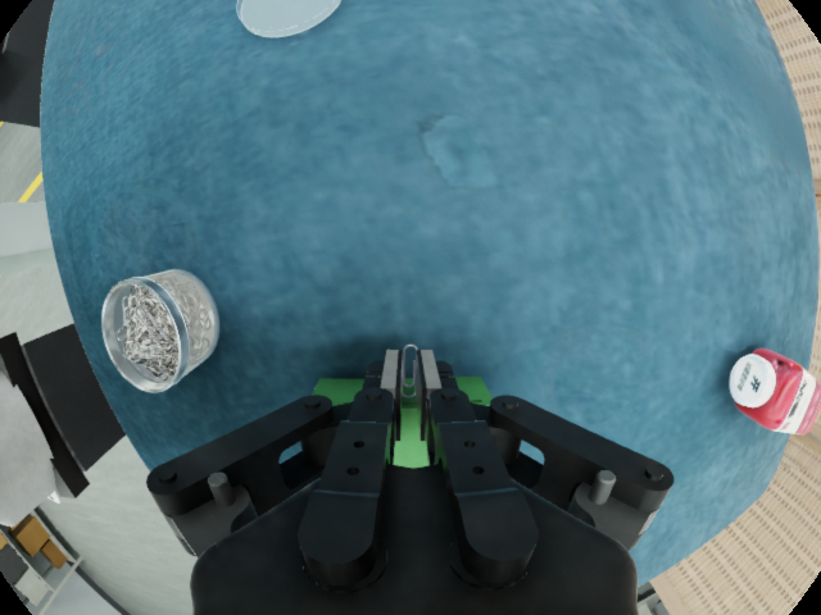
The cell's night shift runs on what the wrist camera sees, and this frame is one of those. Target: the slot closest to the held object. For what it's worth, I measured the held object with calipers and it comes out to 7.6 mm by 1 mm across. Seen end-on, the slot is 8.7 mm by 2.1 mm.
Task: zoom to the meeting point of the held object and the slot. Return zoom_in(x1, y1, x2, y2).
zoom_in(340, 280, 470, 410)
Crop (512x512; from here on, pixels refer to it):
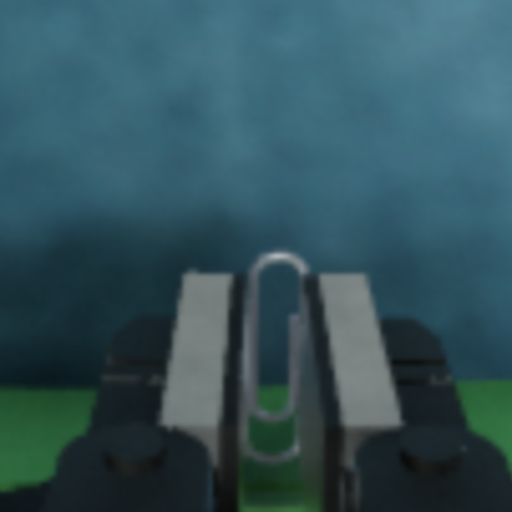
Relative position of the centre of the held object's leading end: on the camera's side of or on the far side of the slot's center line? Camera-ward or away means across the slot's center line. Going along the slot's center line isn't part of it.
far side
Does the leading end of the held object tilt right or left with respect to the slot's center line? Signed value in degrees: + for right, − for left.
-1
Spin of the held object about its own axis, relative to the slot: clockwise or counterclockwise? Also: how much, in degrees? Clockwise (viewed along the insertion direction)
Unclear from this view: probably between 17° clockwise and 20° counterclockwise. A closer look or another angle would help.
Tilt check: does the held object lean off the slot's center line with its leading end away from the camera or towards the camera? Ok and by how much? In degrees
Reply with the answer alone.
11° away
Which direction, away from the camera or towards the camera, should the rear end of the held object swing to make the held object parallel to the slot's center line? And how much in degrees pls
11° away
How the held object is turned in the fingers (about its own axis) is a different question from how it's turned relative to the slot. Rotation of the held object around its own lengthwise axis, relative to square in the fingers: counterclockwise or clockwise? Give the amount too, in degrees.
Unclear from this view: probably between 17° clockwise and 20° counterclockwise. I'd look again from closer, or from another side.
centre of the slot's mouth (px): [279, 487]
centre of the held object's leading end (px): [271, 462]
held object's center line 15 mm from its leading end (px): [273, 359]
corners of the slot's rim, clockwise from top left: [241, 483], [317, 482], [318, 491], [242, 492]
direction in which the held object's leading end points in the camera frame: [-0.02, 0.91, 0.41]
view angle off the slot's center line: 60°
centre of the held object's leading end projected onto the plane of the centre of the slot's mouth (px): [271, 466]
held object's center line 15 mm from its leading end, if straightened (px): [271, 346]
